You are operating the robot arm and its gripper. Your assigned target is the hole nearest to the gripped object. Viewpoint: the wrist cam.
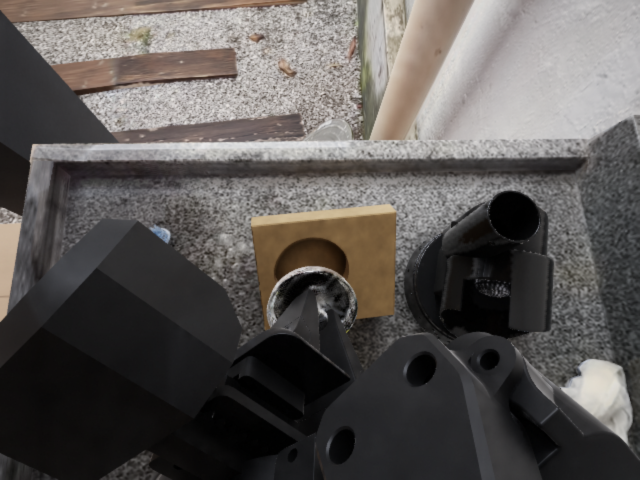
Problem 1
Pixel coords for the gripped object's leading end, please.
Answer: [311, 302]
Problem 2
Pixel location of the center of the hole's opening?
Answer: [311, 272]
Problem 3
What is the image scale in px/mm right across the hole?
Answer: 1.6
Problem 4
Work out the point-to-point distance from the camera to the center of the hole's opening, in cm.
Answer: 24.4 cm
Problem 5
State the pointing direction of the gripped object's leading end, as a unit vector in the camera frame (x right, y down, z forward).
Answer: [-0.13, -0.39, 0.91]
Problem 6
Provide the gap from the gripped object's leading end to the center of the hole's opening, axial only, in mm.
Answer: 44.8 mm
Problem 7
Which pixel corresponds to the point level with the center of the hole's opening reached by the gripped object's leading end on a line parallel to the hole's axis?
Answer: [303, 264]
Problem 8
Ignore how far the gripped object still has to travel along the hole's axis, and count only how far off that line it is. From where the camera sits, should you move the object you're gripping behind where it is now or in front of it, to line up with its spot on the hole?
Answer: Behind
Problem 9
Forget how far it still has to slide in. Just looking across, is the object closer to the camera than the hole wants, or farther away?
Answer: closer
